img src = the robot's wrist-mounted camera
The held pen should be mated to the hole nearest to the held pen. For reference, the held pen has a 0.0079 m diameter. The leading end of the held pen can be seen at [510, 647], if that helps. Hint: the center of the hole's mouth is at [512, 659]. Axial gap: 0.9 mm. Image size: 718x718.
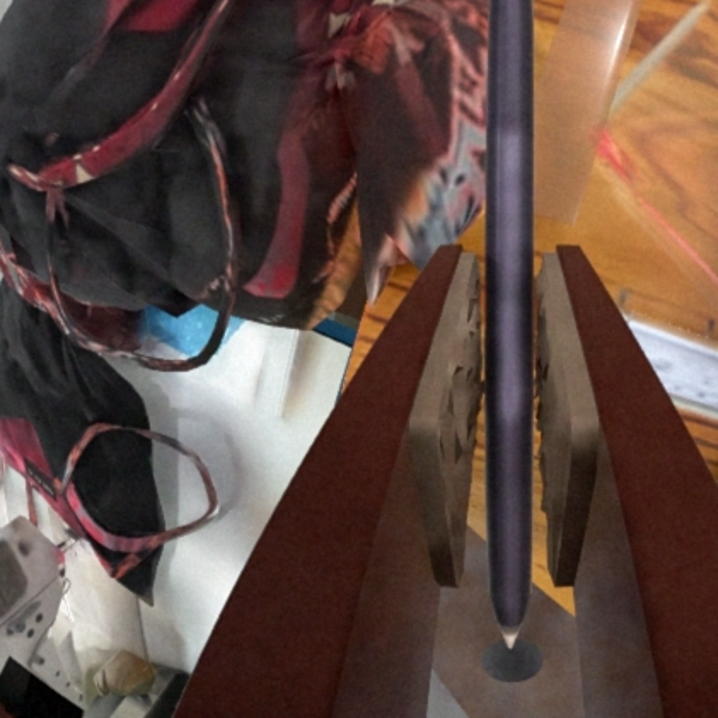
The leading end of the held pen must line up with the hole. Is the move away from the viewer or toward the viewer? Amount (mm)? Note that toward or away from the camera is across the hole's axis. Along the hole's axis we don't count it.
2.8 mm toward
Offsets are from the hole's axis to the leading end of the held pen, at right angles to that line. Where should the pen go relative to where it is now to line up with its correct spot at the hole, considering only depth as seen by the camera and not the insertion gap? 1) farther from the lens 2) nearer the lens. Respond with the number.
2
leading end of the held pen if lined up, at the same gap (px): [512, 656]
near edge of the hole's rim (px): [512, 682]
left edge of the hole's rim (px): [480, 660]
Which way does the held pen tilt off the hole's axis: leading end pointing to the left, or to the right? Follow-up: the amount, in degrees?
0.8° left
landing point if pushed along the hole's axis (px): [510, 649]
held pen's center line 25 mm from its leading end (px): [509, 554]
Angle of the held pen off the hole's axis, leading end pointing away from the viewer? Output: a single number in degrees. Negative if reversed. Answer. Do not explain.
-0.6
